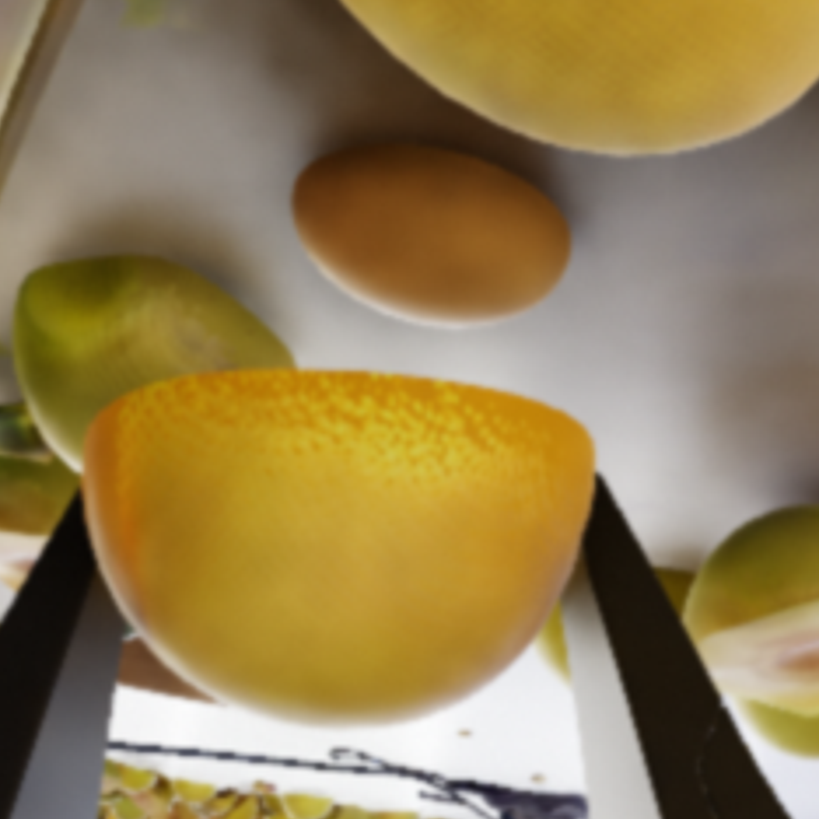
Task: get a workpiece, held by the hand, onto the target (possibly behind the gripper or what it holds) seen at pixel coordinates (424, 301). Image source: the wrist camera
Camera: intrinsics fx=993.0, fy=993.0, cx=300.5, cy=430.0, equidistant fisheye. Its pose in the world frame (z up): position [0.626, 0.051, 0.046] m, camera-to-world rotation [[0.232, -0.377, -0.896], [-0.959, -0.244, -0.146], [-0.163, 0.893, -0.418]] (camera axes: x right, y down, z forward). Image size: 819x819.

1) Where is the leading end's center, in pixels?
(342, 469)
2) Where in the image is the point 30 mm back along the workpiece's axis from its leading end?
(335, 703)
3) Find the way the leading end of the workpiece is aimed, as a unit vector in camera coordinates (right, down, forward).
[0.04, -0.91, 0.41]
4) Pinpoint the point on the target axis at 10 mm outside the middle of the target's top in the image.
(415, 369)
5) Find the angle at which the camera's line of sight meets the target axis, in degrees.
57°
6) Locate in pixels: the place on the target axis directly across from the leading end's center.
(405, 445)
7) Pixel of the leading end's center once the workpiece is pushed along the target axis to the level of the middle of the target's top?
(363, 332)
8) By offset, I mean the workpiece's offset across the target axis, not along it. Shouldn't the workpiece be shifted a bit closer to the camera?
Yes
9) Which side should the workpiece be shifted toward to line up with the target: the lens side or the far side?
the lens side
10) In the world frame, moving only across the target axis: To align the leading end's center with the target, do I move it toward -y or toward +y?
-y
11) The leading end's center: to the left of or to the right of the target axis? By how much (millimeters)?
left, 7.3 mm
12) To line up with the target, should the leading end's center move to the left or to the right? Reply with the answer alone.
right
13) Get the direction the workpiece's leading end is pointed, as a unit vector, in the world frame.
[-0.01, 0.12, -0.99]
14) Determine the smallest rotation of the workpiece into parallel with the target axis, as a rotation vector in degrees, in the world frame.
[-7, -1, 0]
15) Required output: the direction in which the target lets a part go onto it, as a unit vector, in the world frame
[0.00, 0.00, -1.00]
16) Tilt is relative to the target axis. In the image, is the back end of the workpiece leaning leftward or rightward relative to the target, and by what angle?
Rightward, 7°
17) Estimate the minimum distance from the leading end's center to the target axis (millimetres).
12.3 mm
